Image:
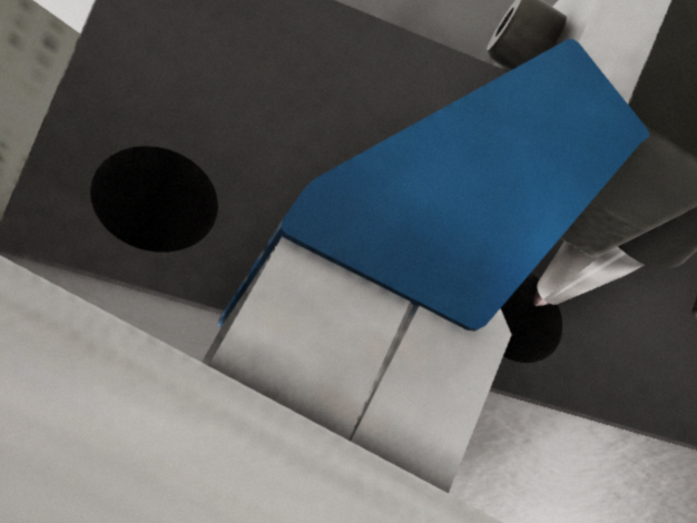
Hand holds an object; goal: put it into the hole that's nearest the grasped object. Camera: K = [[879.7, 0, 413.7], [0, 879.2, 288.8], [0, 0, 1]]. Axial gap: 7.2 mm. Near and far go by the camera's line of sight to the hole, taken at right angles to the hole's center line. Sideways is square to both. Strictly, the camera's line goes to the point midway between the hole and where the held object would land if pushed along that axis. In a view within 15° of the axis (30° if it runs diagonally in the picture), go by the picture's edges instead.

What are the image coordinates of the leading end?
[535, 303]
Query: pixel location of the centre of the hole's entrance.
[515, 312]
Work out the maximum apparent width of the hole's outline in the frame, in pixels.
109
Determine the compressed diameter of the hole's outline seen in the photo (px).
83
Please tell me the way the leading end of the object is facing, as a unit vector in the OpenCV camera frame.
[-0.44, 0.47, 0.77]
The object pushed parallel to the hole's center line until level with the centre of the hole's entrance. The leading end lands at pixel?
[505, 328]
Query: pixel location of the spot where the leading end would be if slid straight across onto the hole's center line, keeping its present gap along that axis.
[545, 286]
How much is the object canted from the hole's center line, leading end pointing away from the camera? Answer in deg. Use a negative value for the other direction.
-3
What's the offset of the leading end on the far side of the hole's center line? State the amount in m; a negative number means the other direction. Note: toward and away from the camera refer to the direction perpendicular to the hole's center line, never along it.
-0.0029
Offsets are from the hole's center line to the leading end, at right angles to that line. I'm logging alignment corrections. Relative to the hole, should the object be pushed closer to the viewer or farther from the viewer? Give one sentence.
It should be pushed farther from the viewer.
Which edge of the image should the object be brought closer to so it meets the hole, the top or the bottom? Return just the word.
top
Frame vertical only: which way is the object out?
Toward the bottom
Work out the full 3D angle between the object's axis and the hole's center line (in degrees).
3
